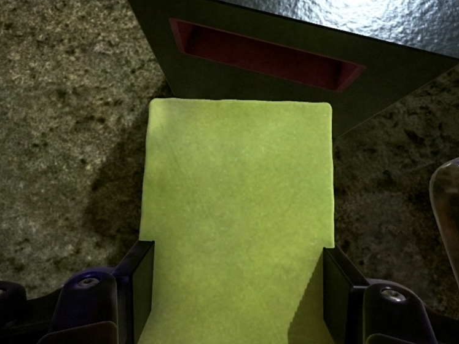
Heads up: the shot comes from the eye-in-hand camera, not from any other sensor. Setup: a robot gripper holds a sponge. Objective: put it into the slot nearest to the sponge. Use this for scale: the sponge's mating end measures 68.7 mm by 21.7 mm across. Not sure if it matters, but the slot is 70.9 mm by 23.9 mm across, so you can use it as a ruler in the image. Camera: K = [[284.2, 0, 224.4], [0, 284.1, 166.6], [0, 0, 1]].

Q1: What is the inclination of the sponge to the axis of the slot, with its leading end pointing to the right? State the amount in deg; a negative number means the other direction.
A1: -13
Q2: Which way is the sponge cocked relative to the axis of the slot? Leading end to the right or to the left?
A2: Left
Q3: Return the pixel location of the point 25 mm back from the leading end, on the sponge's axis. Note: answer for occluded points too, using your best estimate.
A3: (237, 168)
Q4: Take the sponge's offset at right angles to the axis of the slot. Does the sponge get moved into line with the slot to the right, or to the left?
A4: right
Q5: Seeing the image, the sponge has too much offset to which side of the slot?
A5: The left
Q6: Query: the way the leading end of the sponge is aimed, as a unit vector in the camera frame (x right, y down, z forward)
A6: [0.04, -0.99, 0.15]
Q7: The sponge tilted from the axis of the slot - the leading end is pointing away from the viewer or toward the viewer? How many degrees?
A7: 2 degrees away
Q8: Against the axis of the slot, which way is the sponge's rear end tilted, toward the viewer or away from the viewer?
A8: Toward
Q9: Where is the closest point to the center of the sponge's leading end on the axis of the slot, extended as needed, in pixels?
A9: (248, 110)
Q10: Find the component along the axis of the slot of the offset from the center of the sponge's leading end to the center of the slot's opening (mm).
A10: 23.1
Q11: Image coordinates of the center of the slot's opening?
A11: (262, 58)
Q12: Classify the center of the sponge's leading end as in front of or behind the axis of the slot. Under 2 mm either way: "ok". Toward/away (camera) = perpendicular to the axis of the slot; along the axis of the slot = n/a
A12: ok
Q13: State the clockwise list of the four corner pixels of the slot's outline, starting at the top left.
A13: (175, 19), (359, 65), (335, 90), (185, 52)
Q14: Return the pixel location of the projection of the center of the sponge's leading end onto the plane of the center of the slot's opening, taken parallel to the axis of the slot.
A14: (253, 56)
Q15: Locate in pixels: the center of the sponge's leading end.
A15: (239, 108)
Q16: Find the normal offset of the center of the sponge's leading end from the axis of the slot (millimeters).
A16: 3.8
